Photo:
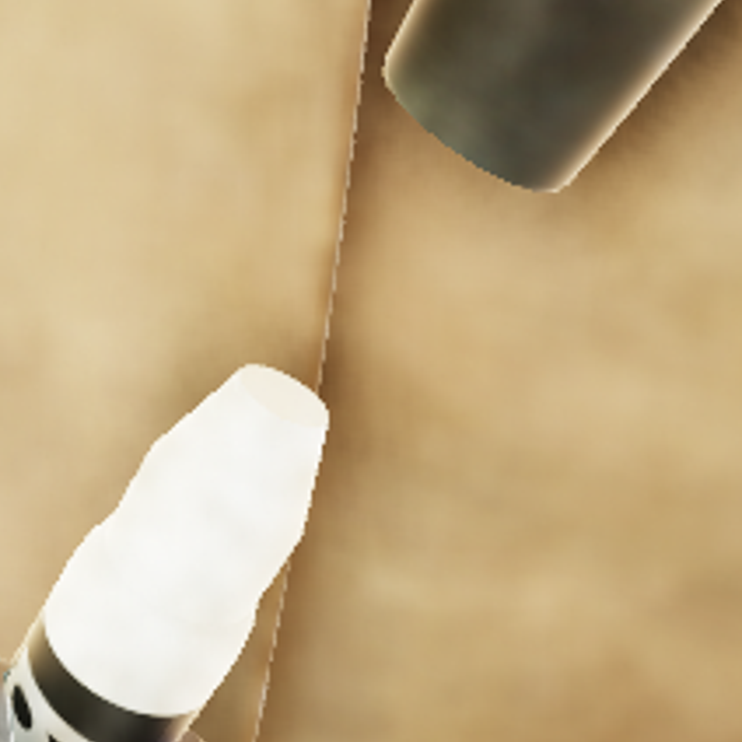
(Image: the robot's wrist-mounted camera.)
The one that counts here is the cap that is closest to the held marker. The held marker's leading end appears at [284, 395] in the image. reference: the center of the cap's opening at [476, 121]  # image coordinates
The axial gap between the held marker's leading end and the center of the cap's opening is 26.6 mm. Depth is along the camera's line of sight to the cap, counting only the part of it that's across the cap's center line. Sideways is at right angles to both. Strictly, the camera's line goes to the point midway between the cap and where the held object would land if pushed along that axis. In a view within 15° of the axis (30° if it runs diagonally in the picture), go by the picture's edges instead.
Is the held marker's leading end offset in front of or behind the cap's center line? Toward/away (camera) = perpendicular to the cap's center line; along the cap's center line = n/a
in front
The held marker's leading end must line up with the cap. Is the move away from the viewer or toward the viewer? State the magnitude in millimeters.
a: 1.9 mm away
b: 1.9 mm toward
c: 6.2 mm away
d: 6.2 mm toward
a
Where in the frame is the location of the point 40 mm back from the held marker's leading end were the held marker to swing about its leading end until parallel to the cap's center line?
[87, 664]
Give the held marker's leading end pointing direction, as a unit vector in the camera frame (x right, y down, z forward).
[0.40, -0.81, -0.42]
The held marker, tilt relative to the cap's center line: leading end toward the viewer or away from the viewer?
away
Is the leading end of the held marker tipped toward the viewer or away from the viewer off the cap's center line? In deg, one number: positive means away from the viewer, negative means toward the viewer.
10
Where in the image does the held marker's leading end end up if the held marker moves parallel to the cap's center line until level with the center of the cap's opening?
[468, 125]
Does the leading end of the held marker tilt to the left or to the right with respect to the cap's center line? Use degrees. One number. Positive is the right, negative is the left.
-4
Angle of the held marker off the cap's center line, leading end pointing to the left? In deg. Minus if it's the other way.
4
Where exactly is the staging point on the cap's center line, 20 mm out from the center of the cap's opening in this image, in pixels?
[336, 328]
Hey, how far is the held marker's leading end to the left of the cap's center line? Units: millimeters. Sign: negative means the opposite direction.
0.3
